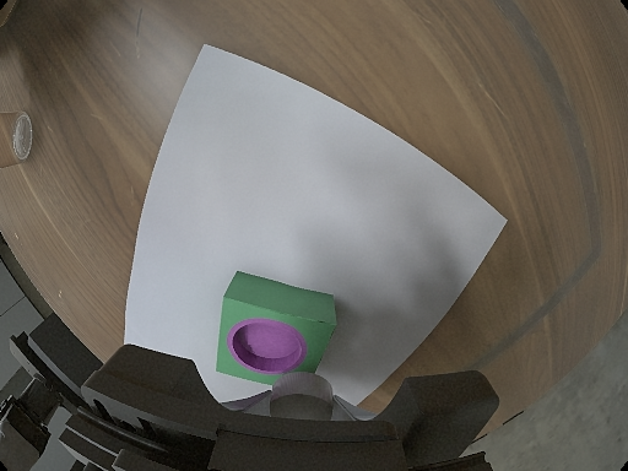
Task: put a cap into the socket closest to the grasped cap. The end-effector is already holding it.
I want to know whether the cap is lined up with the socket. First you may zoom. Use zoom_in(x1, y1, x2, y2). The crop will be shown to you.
zoom_in(200, 261, 410, 471)
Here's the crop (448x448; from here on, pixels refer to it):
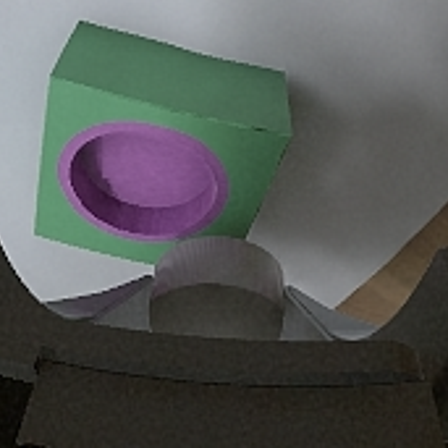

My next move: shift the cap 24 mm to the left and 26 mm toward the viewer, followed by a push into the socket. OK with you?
No. Swing the cap's rear end 5° away from the viewer, pivoting on its leading end. Then make that move, and push it straight in.

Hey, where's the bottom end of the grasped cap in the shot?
(221, 279)

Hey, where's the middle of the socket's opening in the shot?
(142, 187)

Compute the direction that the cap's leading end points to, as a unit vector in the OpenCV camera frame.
[0.01, -0.26, 0.96]

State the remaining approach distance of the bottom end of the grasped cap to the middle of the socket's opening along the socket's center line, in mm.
9 mm

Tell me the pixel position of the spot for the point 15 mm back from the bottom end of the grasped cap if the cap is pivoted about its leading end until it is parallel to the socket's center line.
(220, 321)

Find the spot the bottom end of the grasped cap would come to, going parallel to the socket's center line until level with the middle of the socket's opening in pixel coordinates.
(222, 255)

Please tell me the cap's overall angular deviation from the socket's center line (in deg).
5°
